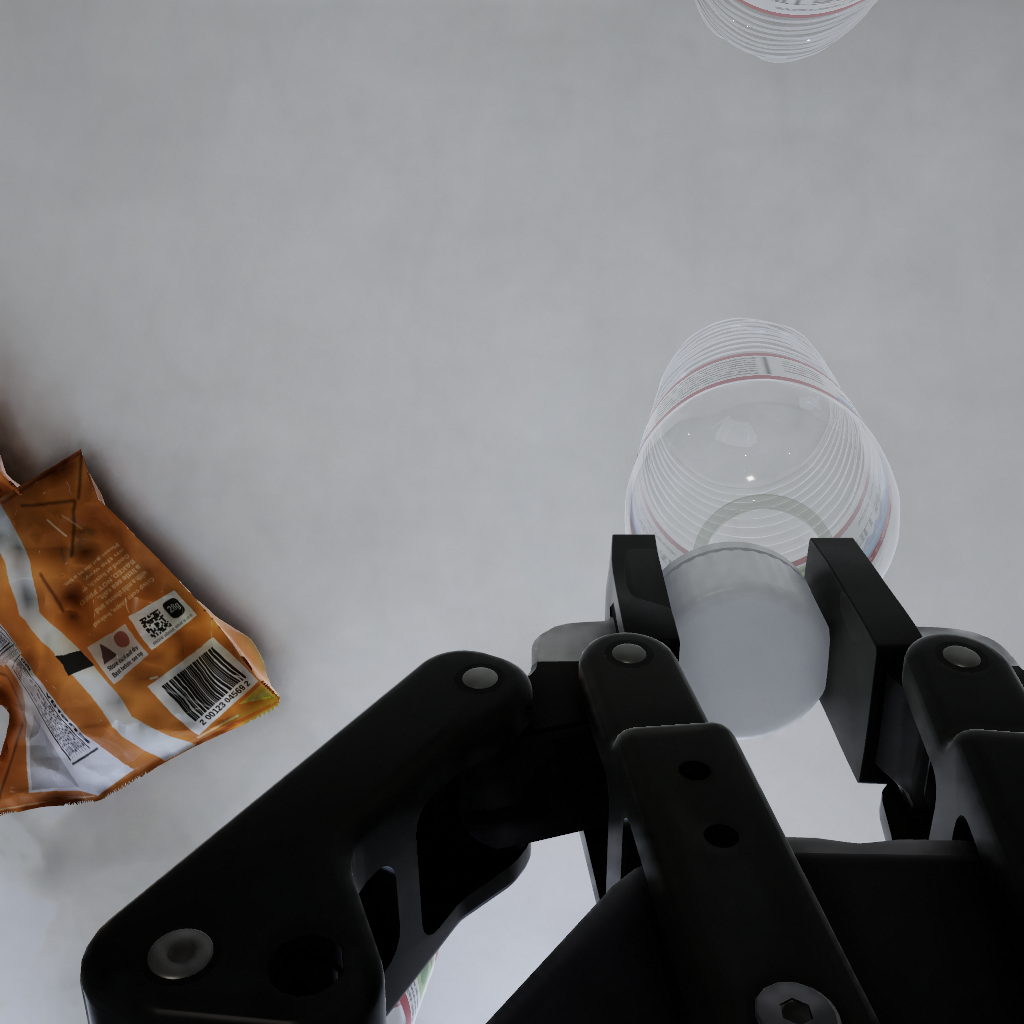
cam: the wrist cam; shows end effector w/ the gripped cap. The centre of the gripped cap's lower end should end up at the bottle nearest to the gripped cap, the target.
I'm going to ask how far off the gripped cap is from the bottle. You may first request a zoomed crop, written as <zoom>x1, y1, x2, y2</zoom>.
<zoom>520, 340, 990, 810</zoom>
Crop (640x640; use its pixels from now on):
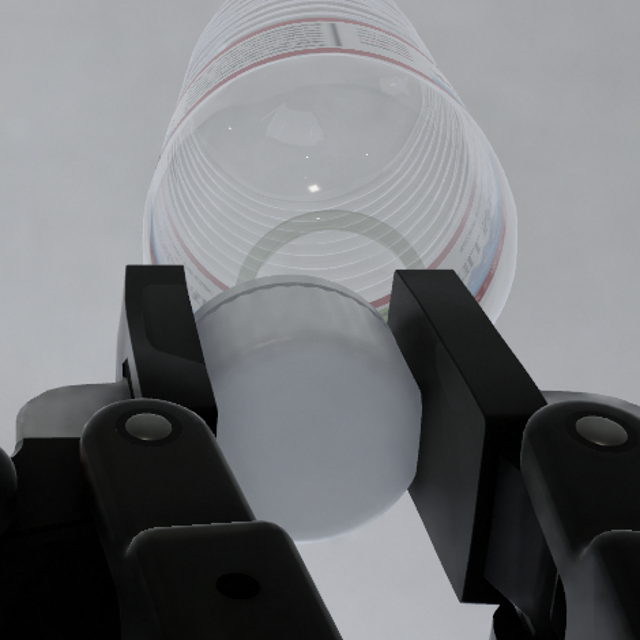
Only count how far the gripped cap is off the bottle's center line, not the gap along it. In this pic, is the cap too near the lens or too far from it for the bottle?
Too near
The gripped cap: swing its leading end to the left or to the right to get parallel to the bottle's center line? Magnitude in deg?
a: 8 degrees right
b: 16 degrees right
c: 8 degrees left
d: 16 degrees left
a
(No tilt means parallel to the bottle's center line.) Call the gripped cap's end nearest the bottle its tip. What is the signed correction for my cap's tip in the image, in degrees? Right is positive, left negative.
8°
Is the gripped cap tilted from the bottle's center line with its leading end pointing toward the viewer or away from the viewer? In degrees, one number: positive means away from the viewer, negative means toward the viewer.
-6
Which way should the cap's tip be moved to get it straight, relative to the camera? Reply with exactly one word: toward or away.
away
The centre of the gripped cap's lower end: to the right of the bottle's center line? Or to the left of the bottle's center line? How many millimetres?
left, 7 mm
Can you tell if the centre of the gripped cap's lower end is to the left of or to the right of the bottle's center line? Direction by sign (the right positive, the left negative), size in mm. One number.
-7
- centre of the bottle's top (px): x=331, y=305
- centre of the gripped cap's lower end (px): x=281, y=380
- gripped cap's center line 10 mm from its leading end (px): x=295, y=421
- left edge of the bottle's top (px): x=232, y=312
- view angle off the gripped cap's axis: 29 degrees
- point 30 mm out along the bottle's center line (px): x=342, y=383
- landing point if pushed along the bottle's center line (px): x=277, y=262
